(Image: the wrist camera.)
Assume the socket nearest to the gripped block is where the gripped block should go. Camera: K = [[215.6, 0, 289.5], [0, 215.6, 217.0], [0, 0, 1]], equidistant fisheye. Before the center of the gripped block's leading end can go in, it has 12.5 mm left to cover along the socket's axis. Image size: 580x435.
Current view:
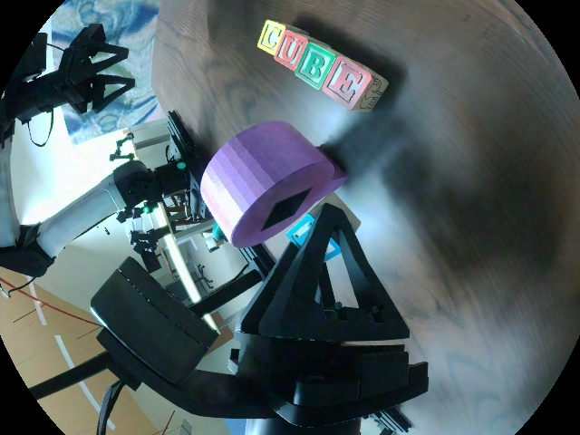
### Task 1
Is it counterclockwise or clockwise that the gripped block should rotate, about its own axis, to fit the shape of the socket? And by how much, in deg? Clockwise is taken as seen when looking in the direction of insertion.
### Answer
Counterclockwise, 1 deg

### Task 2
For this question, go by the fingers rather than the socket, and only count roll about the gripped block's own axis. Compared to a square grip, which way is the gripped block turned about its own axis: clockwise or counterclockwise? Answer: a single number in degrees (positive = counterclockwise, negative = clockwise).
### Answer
-1

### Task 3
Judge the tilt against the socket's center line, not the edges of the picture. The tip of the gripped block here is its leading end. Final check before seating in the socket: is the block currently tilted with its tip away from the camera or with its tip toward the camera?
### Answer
It is tilted with its tip 12° toward the camera.

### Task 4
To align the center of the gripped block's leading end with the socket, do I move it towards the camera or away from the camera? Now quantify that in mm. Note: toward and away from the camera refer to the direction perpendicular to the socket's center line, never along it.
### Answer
Hard to tell from this view: somewhere between 2.0 mm towards and 8.0 mm away. I'd look again from closer, or from another side.

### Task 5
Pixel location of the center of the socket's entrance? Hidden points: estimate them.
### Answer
(286, 209)

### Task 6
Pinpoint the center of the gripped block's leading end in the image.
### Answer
(308, 212)

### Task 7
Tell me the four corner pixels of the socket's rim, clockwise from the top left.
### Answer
(276, 203), (310, 189), (293, 214), (262, 230)

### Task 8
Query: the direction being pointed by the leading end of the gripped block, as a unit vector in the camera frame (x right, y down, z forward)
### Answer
[-0.68, -0.73, 0.05]

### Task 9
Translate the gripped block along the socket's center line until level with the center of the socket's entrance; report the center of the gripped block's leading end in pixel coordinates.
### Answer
(296, 198)
